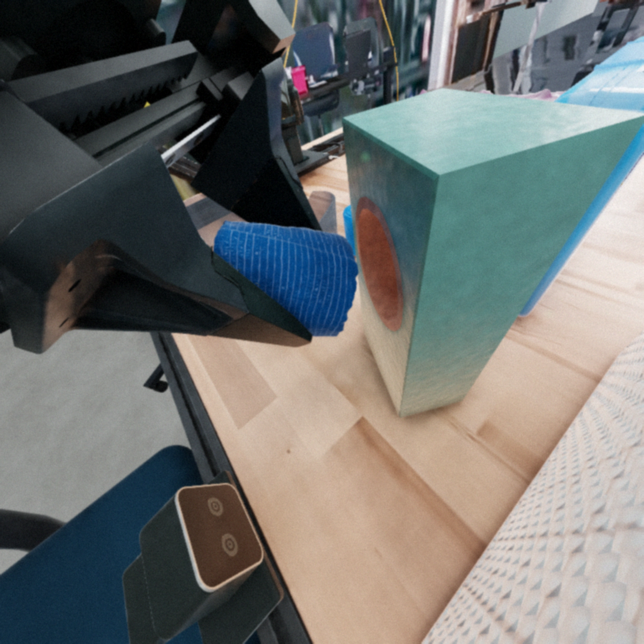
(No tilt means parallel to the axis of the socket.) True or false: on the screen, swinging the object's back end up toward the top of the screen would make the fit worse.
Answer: True

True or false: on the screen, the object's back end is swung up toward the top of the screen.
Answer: True

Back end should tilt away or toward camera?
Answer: away

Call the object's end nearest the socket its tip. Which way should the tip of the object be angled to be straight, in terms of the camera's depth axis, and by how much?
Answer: Toward the camera, 11°

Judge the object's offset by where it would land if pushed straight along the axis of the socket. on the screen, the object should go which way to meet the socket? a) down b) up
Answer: b
